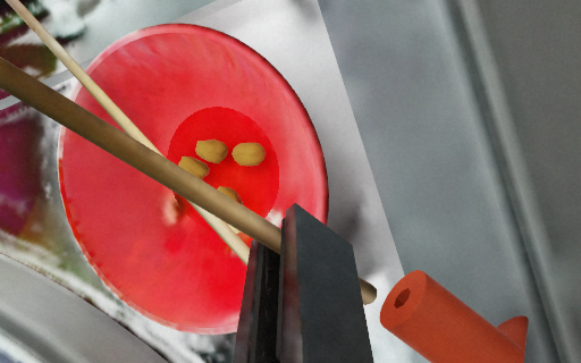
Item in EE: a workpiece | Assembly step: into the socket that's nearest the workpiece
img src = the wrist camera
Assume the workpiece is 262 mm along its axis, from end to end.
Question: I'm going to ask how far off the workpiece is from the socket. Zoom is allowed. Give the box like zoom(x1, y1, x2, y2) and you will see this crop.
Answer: zoom(340, 240, 460, 360)
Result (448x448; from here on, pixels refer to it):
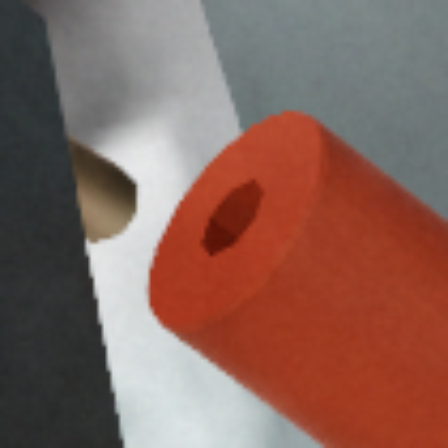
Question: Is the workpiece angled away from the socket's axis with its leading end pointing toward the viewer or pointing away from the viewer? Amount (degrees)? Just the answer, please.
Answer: 17° away
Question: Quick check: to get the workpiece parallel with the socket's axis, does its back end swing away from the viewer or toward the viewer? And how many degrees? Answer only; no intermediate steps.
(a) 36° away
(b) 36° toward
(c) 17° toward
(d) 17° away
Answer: d
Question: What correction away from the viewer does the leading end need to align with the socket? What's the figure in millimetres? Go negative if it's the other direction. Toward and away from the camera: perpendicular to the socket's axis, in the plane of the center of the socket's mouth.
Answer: +3.9
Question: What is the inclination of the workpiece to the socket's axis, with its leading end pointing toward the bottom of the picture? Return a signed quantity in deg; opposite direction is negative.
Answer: -4
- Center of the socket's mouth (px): [232, 217]
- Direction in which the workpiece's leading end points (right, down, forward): [0.74, 0.50, 0.46]
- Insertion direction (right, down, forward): [0.78, 0.60, 0.17]
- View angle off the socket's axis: 65°
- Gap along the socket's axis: 10.2 mm
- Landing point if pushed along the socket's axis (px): [210, 281]
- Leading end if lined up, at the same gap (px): [142, 148]
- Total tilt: 18°
